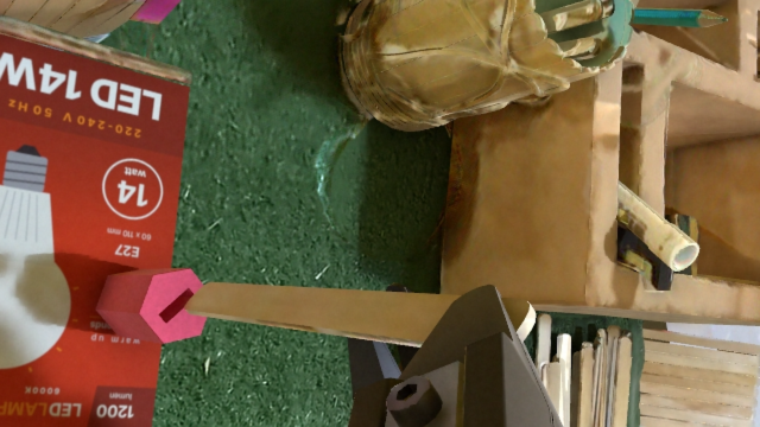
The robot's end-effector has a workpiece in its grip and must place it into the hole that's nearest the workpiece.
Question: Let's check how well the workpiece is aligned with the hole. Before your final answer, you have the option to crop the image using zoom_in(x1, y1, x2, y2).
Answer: zoom_in(140, 230, 280, 370)
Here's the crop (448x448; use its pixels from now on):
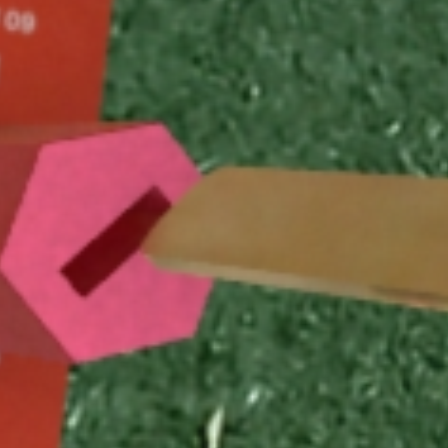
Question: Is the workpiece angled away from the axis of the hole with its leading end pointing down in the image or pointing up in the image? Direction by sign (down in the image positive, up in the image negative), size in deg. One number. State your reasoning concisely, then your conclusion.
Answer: Leading end at (178, 216)
30 mm back along its center line: (334, 232)
If it were straight, that would be at (340, 224)
The difference has a component of 8.0 px down in the image
At about 13.65 px/mm, that's 8.0 / 13.65 = 0.6 mm
Its tail end leans asin(0.6 / 30) = 1° that way, so its leading end points up in the image
Answer: -1
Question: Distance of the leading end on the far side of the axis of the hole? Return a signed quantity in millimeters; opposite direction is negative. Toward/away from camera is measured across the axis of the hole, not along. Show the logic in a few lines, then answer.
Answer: Leading end at (178, 216), hole at (119, 241)
Gap along the axis ≈ 16.6 mm
Pushed straight in, it lands at (102, 213)
Its miss has a component of 19.1 px toward the camera
Scale that way ≈ 10.8 px/mm
Offset = 19.1 / 10.8 = 1.8 mm
Answer: -1.8
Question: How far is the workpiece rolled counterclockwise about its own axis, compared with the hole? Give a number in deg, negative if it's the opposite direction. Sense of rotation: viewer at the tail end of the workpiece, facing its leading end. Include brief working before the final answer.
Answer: Across its leading end, its midline runs from (142, 255) to (213, 179)
Matched to the hole, that would run from (139, 251) to (216, 182)
So it's rolled about 6° counterclockwise
Answer: +6
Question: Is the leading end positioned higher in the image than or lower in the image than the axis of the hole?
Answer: Higher
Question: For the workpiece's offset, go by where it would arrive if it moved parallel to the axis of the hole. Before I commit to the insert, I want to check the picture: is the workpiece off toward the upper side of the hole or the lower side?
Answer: It's off toward the upper side in the picture.
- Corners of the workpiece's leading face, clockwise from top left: (205, 170), (221, 187), (150, 263), (134, 247)
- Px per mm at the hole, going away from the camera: 10.8
